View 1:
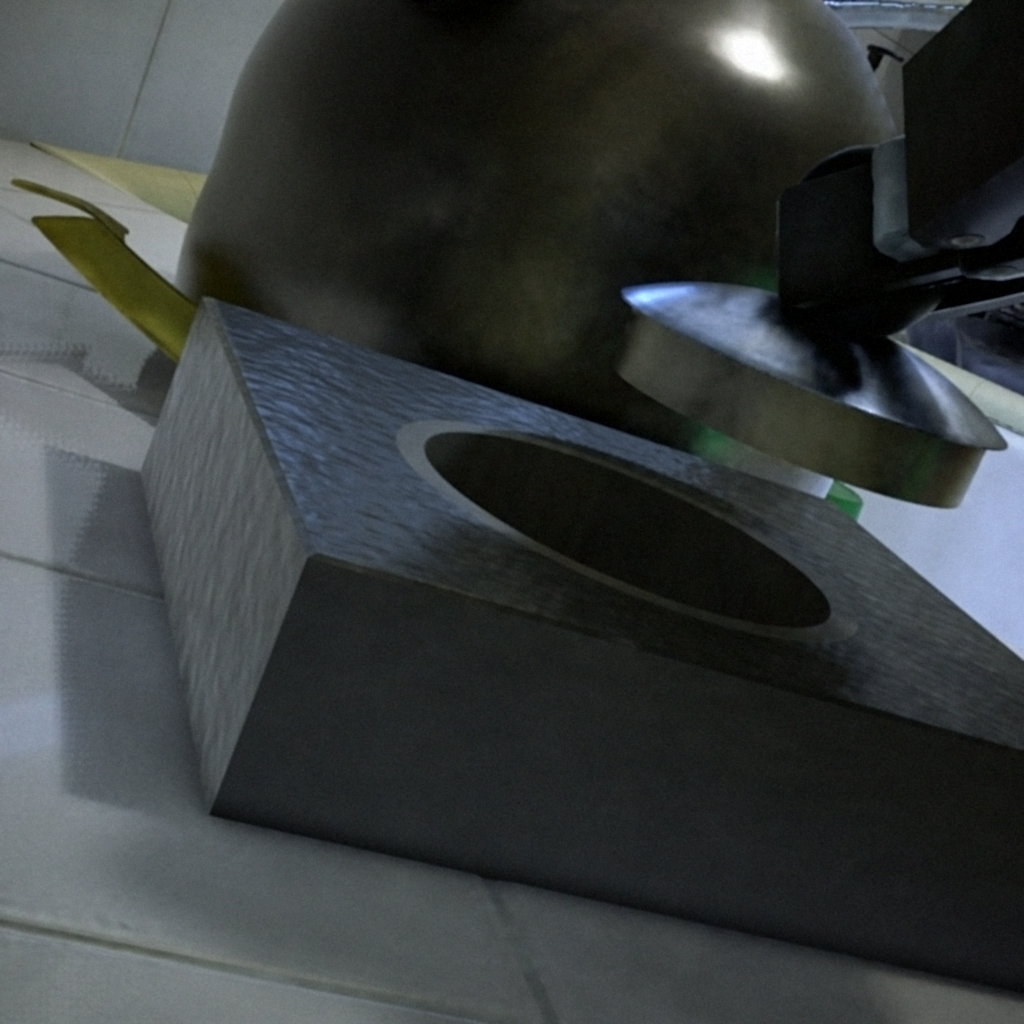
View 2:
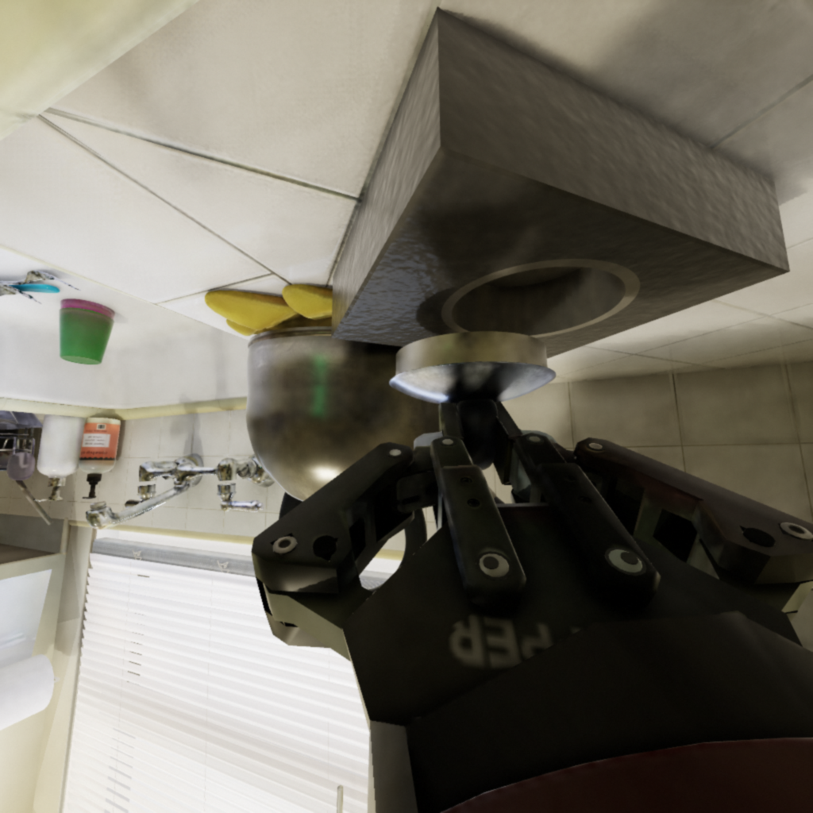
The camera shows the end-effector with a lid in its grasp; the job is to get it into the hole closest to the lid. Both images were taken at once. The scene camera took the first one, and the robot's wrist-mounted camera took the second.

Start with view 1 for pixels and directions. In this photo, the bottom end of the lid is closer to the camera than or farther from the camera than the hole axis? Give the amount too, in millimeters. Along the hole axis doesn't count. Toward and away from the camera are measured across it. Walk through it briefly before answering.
View 1: leading end at x=785, y=430, hole at x=628, y=523
View 2: leading end at x=468, y=355, hole at x=532, y=309
Let g be the gap along the axis, d the offset away from view 1's camera, and s the offset to the right in view 1
s ≈ 18.9 mm
In view 1 it looks 26.9 mm out along the axis: 0.97 g + 0.23 d - 0.01 s = 26.9
In view 2 it looks -29.3 mm across the axis (right is positive): -0.94 d - 0.35 s = -29.3
Solving: g = 22.2 mm, d = 24.1 mm
Answer: Farther, 24.1 mm
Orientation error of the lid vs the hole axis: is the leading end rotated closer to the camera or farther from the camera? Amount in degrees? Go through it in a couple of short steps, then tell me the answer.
If it were straight, the lid would be seen about 82° from end-on
It's seen about 82° from end-on
Its back end leans 82 - 82 = 0°
Answer: 0°
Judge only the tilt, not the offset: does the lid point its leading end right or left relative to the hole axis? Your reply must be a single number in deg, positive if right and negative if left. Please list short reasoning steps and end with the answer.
Leading end at x=785, y=430
20 mm back along its center line: x=828, y=328
If it were straight, that would be at x=830, y=329
The difference has a component of 2.0 px left
At about 5.6 px/mm, that's 2.0 / 5.6 = 0.4 mm
Its back end leans asin(0.4 / 20) = 1° that way, so its leading end points right
Answer: 1
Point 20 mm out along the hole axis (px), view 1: x=673, y=418
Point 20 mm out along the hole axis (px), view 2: x=534, y=350
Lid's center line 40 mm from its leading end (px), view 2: x=471, y=441
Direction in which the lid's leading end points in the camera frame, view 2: [-0.01, -0.99, 0.13]
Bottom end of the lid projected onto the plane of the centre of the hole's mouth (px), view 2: x=466, y=311
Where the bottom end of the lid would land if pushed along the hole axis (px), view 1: x=737, y=538
